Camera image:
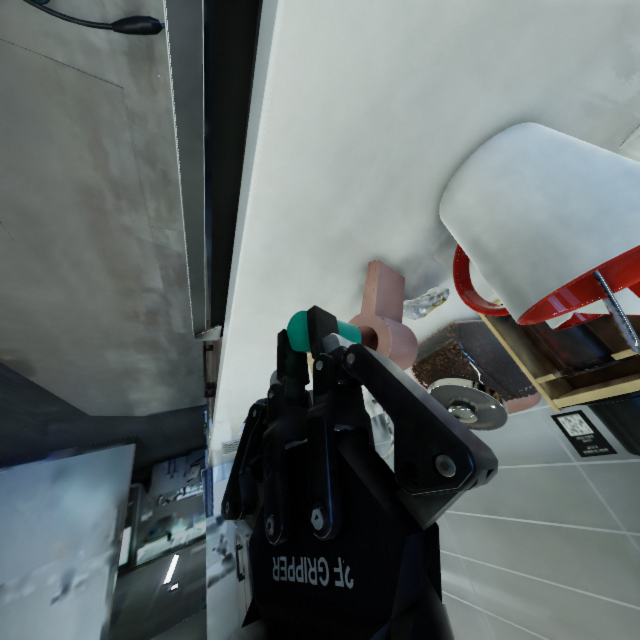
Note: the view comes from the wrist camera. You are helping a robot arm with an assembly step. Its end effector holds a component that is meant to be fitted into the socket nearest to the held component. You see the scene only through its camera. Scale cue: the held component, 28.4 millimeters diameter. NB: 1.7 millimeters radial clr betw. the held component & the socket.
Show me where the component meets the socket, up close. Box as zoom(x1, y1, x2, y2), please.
zoom(260, 260, 410, 410)
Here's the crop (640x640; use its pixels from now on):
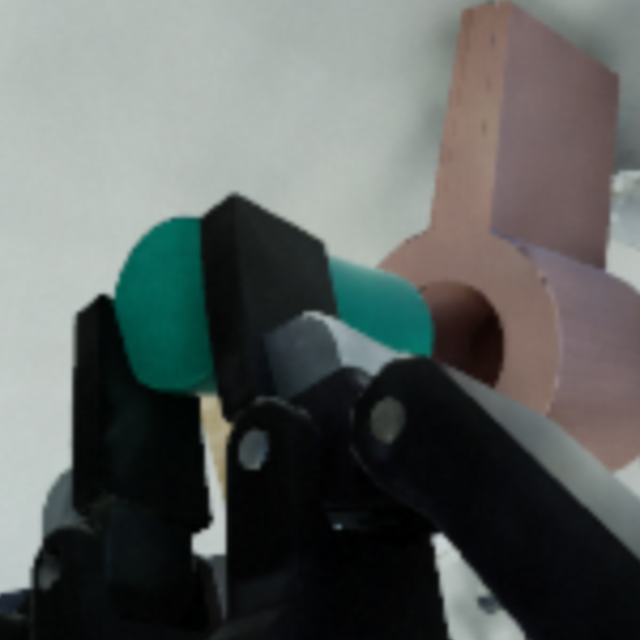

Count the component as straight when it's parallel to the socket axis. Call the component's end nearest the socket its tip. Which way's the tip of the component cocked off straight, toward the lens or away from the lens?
Away

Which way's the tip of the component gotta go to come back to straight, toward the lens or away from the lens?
Toward

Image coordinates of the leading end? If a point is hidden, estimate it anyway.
(374, 338)

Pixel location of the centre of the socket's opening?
(442, 349)

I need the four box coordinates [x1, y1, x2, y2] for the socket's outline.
[386, 279, 504, 419]

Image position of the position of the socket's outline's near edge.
(503, 360)

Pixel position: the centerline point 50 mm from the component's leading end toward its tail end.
(216, 310)

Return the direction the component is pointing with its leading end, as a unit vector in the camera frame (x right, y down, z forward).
[0.62, 0.16, 0.76]

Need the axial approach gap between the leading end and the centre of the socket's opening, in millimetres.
25.1 mm

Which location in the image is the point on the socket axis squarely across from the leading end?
(373, 336)

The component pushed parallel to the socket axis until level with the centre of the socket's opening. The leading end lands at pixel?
(443, 351)

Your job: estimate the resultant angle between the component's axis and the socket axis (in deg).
6.9 deg
